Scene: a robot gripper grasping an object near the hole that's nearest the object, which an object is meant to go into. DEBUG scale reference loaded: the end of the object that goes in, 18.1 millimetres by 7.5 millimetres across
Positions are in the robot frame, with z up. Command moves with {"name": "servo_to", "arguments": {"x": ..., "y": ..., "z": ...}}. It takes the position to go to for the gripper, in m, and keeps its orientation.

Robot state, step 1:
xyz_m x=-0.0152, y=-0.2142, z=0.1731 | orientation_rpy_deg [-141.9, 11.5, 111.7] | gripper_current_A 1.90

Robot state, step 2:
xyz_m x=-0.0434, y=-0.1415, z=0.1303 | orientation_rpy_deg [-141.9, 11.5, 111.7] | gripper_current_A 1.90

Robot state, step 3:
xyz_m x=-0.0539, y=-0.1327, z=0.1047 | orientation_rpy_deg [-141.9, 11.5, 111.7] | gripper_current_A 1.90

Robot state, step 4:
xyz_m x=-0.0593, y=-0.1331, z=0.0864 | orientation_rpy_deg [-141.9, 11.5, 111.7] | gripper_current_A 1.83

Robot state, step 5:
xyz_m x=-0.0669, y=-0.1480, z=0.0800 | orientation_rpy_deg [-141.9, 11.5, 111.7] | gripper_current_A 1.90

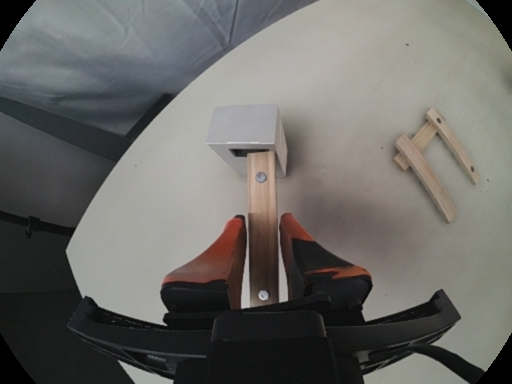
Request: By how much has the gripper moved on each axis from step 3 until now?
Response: x=-0.0130, y=-0.0153, z=-0.0247
